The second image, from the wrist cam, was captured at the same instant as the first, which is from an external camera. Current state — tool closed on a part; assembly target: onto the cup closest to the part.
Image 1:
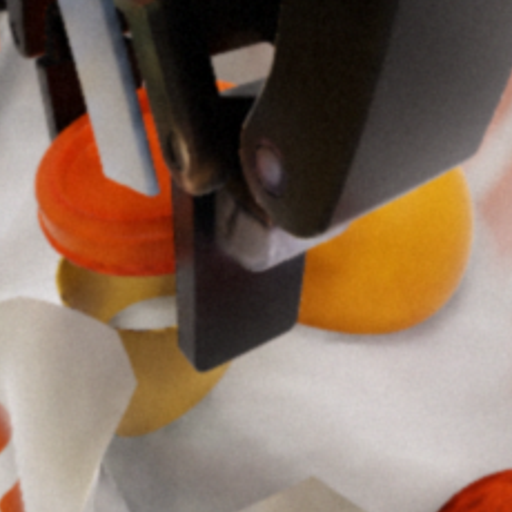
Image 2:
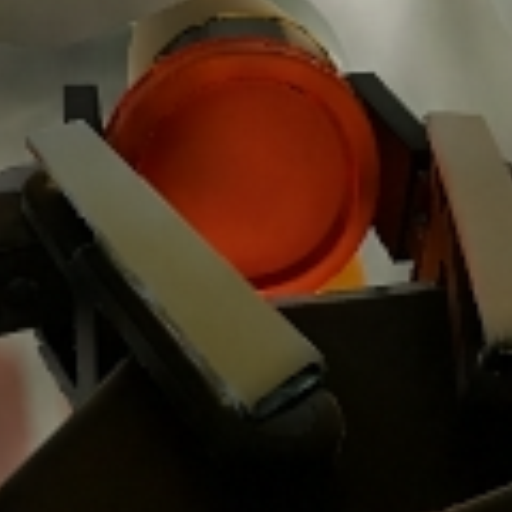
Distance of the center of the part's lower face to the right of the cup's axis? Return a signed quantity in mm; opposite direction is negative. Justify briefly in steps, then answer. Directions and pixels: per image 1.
Leading end at (166, 178), cup at (154, 258)
Gap along the axis ≈ 22.3 mm
Pushed straight on, it lands at (179, 269)
Its miss has a component of 22.7 px to the right
Scale that way ≈ 4.62 px/mm
Offset = 22.7 / 4.62 = 4.9 mm
=> 4.9
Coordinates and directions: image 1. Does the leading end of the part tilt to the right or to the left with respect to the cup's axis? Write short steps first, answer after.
Leading end at (166, 178)
10 mm back along its center line: (154, 136)
If it were straight, that would be at (159, 132)
The difference has a component of 5.7 px to the left
At about 5.37 px/mm, that's 5.7 / 5.37 = 1.1 mm
Its rear end leans asin(1.1 / 10) = 6° that way, so its leading end points to the right
=> right
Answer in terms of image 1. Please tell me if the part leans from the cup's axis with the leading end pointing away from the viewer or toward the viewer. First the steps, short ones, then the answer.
If it were straight, the part would be seen about 60° from end-on
It's seen about 55° from end-on
Its rear end leans 60 - 55 = 5° toward the viewer, so its leading end points away from the viewer
=> away
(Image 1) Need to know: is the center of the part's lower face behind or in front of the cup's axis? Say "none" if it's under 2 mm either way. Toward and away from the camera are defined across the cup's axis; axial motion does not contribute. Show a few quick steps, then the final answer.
Image 1: leading end at (166, 178), cup at (154, 258)
Image 2: leading end at (238, 177), cup at (242, 117)
Let g be the gap along the axis, d the offset away from image 1's camera, and s the offset to the right in image 1
s ≈ 4.9 mm
In image 1 it looks 14.7 mm out along the axis: 0.8 g + 0.6 d - 0.01 s = 14.7
In image 2 it looks -6.8 mm across the axis (right is positive): 0.51 d - 0.86 s = -6.8
Solving: g = 22.2 mm, d = -5.1 mm
=> in front
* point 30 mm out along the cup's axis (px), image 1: (133, 136)
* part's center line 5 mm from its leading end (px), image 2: (245, 185)
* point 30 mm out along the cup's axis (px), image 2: (286, 180)
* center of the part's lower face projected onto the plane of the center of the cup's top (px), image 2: (210, 130)
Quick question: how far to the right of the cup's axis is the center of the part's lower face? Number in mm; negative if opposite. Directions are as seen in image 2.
-6.5
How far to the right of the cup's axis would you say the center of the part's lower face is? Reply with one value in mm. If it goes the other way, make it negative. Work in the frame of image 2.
-6.5
